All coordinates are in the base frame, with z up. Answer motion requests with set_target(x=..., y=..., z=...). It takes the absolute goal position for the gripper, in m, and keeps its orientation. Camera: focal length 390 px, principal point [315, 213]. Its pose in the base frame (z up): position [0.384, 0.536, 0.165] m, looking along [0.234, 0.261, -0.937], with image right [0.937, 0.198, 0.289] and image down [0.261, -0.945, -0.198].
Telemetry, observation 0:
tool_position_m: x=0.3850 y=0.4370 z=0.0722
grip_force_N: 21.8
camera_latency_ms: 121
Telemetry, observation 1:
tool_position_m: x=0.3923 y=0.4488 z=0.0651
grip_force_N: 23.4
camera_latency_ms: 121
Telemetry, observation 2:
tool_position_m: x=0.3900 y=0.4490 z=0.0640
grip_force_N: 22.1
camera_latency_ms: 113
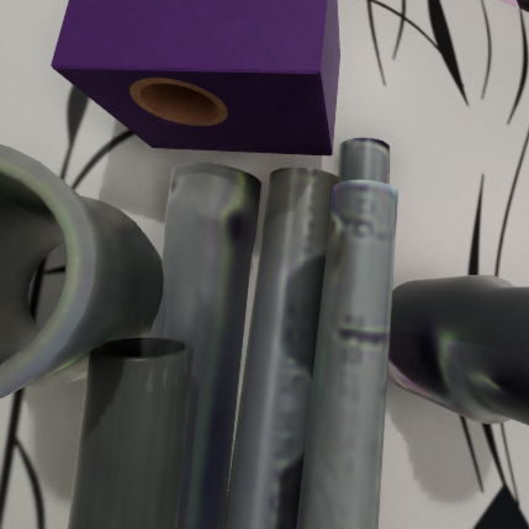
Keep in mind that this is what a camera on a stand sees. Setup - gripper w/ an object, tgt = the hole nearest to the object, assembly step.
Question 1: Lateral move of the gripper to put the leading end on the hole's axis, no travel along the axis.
set_target(x=0.3871, y=0.4487, z=0.0520)
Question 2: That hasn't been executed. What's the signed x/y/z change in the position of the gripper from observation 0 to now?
x=0.0050 y=0.0120 z=-0.0082
